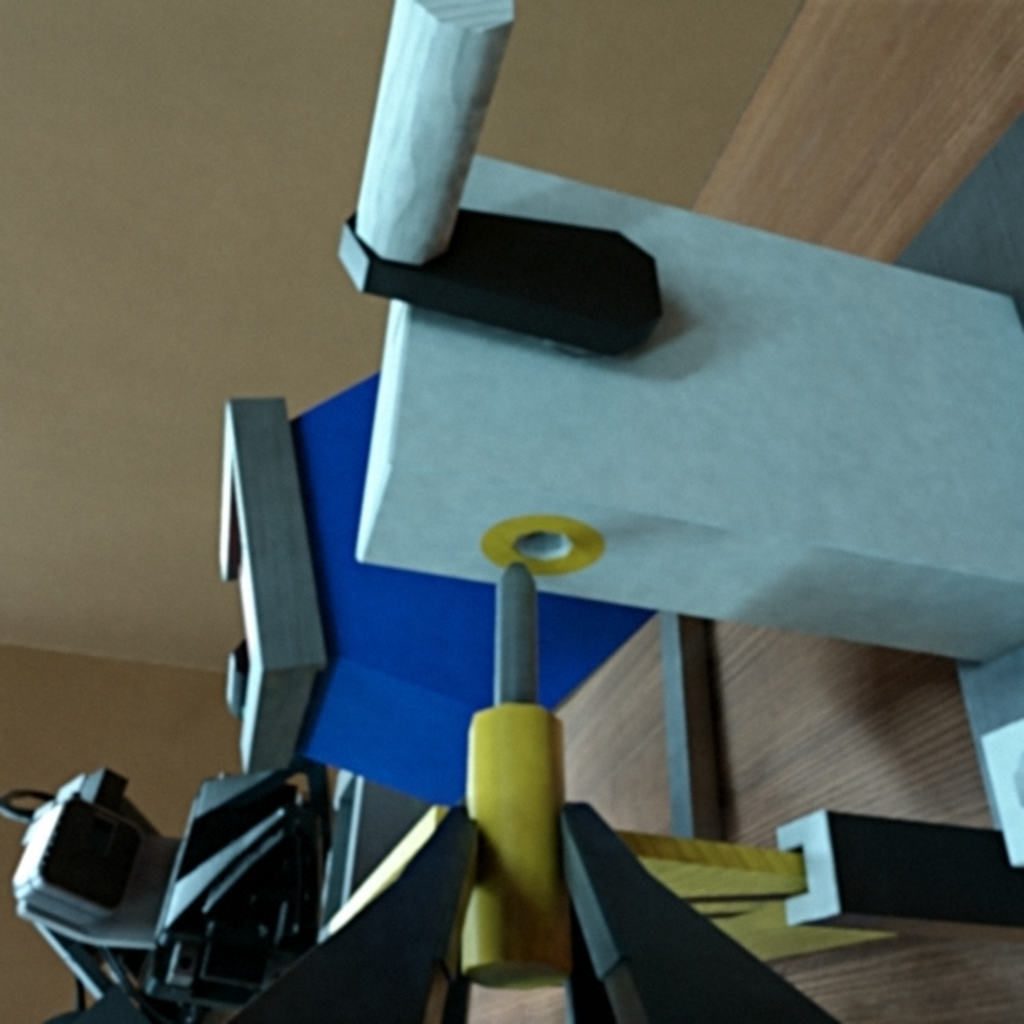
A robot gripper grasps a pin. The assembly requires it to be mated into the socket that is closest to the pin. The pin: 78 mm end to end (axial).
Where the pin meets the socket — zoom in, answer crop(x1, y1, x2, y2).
crop(410, 520, 610, 720)
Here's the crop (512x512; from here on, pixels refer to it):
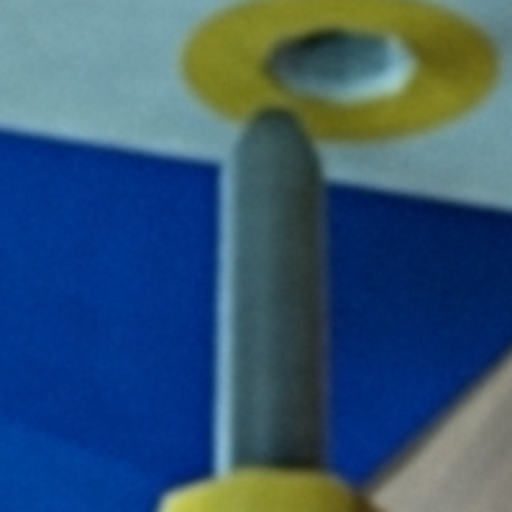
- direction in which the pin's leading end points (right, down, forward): [0.01, -0.75, 0.66]
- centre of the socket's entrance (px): (339, 69)
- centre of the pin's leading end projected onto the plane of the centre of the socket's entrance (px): (275, 78)
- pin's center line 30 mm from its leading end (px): (273, 448)

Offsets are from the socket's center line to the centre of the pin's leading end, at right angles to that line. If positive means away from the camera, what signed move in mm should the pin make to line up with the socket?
-2 mm

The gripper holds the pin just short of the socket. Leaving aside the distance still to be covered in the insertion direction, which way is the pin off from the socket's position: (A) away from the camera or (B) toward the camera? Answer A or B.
A

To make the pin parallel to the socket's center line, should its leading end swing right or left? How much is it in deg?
right, 1.4°

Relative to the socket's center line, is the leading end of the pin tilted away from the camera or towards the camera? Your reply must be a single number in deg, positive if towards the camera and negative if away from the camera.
-9.0

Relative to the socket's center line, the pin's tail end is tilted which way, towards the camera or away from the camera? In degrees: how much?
towards, 9.0°
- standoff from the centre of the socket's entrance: 4 mm
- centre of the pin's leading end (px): (274, 119)
